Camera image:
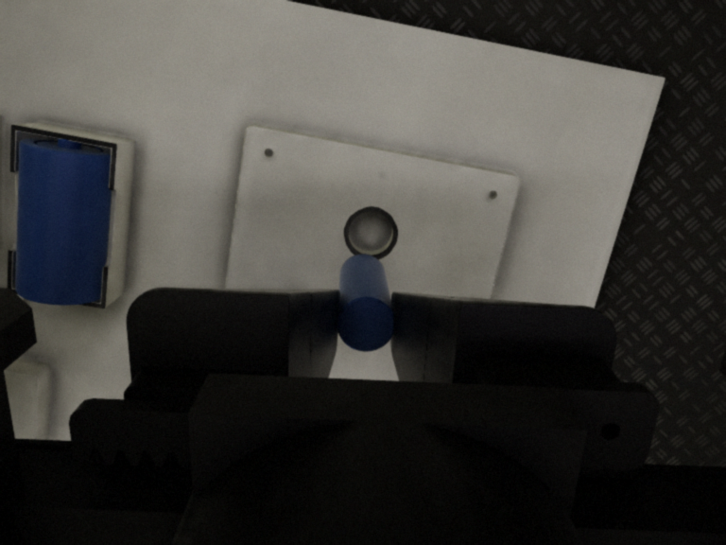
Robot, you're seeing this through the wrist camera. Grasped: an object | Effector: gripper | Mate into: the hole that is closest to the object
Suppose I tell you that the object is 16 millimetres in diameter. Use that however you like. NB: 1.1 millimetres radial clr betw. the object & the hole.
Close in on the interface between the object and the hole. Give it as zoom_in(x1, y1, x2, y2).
zoom_in(280, 160, 470, 350)
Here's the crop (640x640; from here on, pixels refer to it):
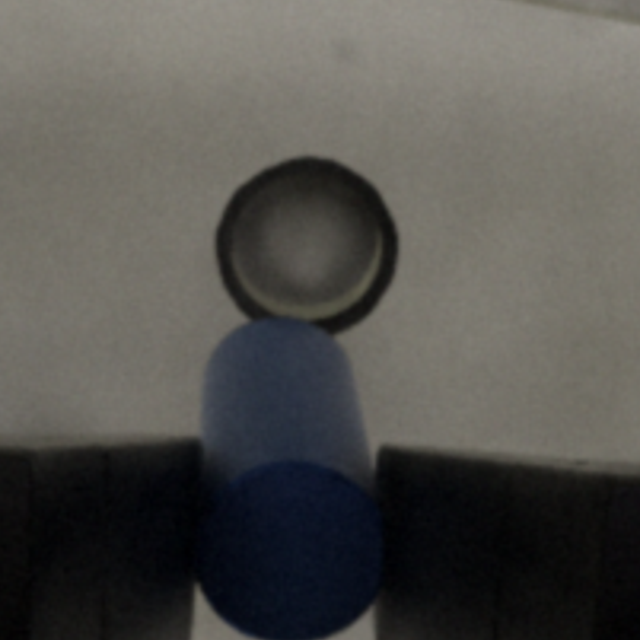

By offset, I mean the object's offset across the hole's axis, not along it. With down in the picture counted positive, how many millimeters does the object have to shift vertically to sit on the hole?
-7.2 mm

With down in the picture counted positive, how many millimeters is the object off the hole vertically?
7.2 mm

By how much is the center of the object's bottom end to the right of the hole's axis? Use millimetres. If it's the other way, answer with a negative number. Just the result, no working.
-3.7

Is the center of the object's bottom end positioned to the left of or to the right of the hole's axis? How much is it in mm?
3.7 mm left

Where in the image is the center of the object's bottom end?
(278, 389)

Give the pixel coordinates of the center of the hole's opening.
(306, 248)

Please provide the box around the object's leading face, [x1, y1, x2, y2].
[202, 314, 355, 461]

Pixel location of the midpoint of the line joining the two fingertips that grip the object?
(299, 483)

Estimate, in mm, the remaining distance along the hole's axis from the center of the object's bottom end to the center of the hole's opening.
Can't tell exactly from nearly end-on: roughly 32 to 57 mm. A look from the side would settle it.

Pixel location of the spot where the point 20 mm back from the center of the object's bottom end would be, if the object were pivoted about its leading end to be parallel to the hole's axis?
(280, 448)

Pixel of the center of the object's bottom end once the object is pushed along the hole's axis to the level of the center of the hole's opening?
(275, 306)
